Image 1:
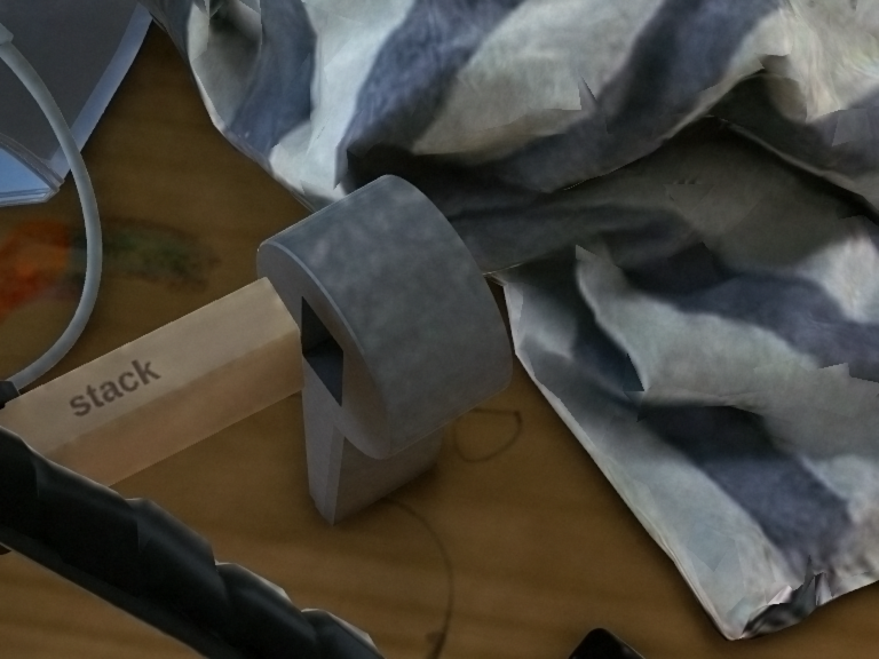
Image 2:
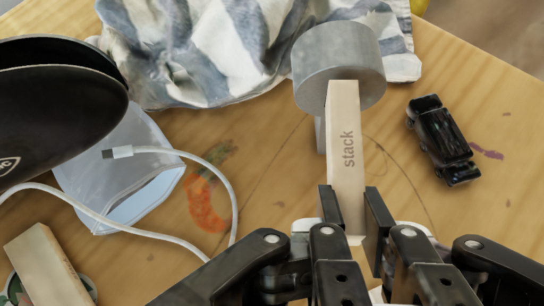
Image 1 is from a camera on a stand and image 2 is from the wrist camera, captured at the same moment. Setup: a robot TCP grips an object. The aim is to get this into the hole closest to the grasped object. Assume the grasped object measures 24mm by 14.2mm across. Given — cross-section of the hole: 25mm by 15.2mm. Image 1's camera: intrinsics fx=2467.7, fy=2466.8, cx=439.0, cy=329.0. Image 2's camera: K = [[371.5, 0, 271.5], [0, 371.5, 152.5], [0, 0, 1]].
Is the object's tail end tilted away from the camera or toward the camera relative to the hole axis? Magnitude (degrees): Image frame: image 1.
away, 3.9°
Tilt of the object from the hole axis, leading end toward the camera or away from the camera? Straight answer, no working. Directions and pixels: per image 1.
toward
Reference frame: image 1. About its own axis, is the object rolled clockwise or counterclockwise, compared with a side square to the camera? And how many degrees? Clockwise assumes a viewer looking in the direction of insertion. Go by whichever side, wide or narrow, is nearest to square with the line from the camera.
counterclockwise, 27.4°
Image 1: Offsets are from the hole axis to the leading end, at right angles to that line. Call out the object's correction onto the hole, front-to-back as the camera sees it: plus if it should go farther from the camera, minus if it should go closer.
+10.0 mm
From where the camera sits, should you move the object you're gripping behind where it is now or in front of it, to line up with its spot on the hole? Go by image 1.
Behind
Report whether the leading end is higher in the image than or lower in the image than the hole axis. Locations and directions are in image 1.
higher
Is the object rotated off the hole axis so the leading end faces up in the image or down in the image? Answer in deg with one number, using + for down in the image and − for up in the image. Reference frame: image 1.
3.2
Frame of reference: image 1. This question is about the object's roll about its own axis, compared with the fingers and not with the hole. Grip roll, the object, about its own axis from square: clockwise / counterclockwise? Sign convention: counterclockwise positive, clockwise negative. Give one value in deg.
2.0
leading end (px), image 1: (286,332)
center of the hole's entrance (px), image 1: (321,352)
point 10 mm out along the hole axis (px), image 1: (280,376)
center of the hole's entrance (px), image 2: (339,94)
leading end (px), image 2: (340,92)
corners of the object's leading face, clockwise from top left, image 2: (328,79), (358,79), (351,104), (325,104)
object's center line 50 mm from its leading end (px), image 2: (344,185)
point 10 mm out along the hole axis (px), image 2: (342,109)
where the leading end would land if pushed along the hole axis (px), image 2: (339,81)
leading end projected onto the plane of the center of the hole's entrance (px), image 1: (316,315)
